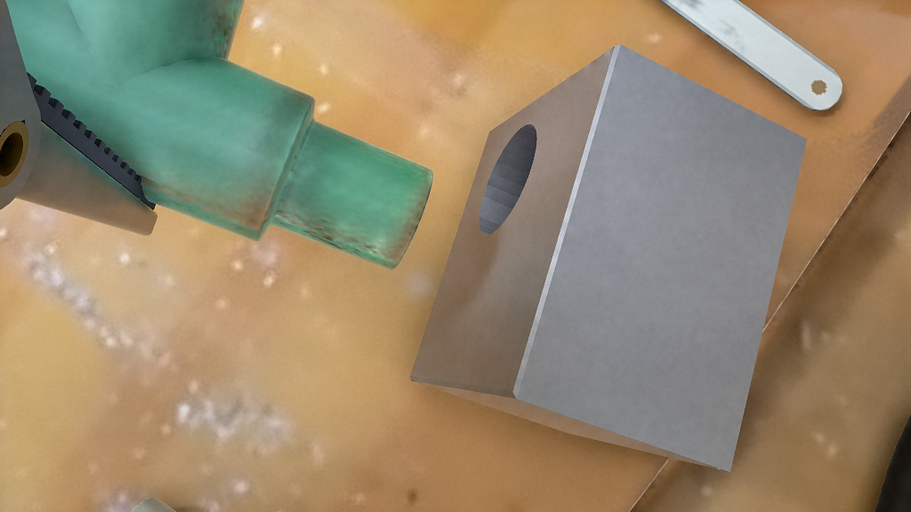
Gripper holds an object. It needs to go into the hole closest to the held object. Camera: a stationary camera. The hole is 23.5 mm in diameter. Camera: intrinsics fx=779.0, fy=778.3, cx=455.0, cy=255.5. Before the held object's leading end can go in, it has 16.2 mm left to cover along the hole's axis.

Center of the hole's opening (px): [506, 179]
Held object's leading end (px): [413, 220]
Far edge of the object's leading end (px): [407, 215]
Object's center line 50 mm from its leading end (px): [140, 114]
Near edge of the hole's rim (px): [525, 184]
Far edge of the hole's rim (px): [490, 175]
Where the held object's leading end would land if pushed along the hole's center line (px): [491, 251]
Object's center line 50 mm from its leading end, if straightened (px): [137, 110]
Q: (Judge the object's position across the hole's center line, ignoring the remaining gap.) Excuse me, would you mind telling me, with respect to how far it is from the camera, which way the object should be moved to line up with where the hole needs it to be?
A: Farther from the camera
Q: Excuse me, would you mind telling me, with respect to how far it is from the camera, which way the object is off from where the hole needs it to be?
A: Too near the camera
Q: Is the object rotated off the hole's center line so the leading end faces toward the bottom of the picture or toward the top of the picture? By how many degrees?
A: Up, 1°
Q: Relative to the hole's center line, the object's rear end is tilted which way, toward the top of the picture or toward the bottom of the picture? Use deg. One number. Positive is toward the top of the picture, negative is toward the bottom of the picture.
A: -1
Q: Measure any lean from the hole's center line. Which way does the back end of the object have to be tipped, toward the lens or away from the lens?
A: Toward the lens
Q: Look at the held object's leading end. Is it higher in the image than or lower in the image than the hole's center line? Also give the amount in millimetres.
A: Lower, 14.0 mm
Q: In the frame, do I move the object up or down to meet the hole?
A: up
